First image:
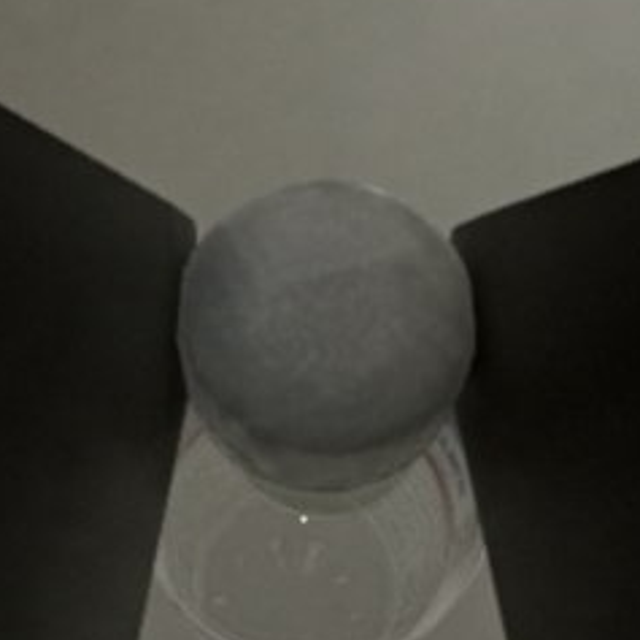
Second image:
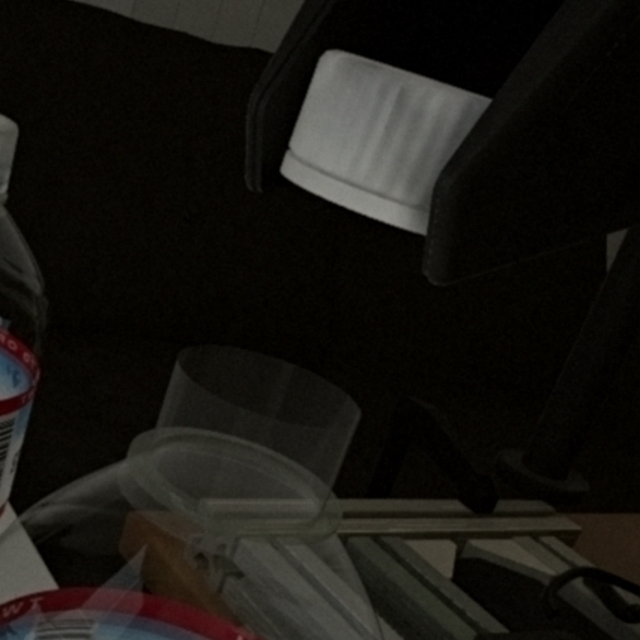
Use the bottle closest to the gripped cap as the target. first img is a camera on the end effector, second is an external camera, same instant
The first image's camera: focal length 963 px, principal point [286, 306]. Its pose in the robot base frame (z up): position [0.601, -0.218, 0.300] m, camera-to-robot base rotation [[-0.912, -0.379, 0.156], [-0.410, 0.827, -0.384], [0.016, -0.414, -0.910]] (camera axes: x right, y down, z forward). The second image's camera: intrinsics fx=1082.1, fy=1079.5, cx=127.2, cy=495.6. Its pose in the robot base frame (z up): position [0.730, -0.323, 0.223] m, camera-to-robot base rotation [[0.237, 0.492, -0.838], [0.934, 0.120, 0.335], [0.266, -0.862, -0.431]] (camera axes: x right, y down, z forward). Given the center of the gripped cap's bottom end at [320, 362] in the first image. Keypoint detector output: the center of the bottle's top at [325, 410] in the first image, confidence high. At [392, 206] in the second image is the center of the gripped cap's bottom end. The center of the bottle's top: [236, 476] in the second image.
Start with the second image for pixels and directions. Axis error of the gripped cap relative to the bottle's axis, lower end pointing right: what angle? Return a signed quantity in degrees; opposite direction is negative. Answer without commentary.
-1
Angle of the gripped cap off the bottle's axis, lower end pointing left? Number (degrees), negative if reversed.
+1
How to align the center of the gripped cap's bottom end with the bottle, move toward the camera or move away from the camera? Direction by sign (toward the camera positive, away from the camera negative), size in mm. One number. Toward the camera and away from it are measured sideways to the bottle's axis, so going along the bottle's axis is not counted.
+4.4
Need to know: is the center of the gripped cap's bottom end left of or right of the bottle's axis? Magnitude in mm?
Right, 6.6 mm
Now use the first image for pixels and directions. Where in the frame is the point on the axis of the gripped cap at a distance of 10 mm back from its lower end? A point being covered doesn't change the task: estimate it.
[324, 325]
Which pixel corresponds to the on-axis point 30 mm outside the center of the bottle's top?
[339, 328]
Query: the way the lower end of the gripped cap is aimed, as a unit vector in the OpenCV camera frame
[-0.01, 0.40, 0.92]
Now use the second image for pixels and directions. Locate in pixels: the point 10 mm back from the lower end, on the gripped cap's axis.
[425, 123]
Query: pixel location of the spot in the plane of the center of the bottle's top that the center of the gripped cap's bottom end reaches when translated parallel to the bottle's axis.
[287, 481]
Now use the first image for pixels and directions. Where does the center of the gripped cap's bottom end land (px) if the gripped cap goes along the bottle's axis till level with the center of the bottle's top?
[307, 460]
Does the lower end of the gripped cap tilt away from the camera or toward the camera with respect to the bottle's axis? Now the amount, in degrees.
Away, 1°
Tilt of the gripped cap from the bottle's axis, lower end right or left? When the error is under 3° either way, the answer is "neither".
neither
